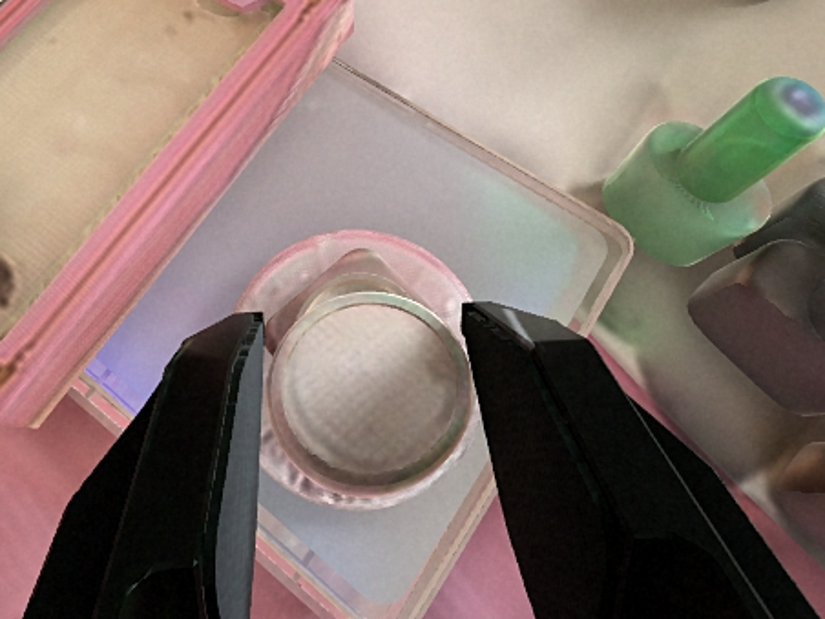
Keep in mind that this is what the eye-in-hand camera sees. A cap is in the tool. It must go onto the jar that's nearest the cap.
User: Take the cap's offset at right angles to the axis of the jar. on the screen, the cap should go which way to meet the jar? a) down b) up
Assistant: b
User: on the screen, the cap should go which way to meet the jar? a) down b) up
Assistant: b
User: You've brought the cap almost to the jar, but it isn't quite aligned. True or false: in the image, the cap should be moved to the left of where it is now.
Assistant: True
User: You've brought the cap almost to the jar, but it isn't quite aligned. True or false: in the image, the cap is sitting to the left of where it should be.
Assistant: False
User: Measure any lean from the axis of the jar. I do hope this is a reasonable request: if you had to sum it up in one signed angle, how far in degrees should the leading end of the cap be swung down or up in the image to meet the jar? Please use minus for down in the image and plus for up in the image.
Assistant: +11°
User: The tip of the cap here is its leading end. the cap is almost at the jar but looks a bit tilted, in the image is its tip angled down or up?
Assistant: its tip is angled down.
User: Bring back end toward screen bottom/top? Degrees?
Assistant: Toward screen bottom, 11°
